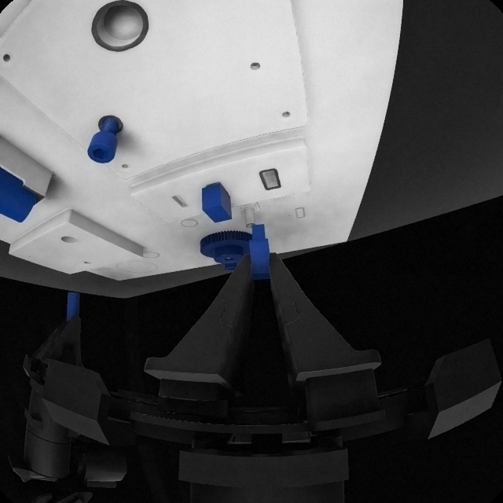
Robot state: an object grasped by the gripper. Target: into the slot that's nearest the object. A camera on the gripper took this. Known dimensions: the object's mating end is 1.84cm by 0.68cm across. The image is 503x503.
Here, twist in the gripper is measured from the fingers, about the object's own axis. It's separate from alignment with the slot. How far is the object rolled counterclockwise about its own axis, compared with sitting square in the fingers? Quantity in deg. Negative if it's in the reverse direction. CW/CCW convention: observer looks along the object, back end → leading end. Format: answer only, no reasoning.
1
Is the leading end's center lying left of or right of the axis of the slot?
Left
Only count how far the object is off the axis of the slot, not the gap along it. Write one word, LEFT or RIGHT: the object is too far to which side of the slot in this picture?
LEFT
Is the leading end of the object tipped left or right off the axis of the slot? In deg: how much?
Right, 3°
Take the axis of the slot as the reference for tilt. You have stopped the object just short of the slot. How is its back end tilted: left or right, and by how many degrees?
Left, 3°
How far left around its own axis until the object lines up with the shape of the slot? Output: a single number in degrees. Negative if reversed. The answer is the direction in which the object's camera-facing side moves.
8
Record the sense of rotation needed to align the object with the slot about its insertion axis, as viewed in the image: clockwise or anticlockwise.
anticlockwise
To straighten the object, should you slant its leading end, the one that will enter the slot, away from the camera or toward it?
toward
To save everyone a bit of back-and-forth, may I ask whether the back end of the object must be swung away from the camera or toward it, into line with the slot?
Away
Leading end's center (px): [259, 232]
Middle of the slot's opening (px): [270, 180]
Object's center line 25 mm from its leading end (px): [261, 273]
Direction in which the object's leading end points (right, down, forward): [-0.03, -0.90, 0.43]
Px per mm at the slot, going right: 1.6
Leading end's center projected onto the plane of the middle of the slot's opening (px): [252, 181]
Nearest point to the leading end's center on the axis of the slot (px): [279, 230]
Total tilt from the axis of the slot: 8°
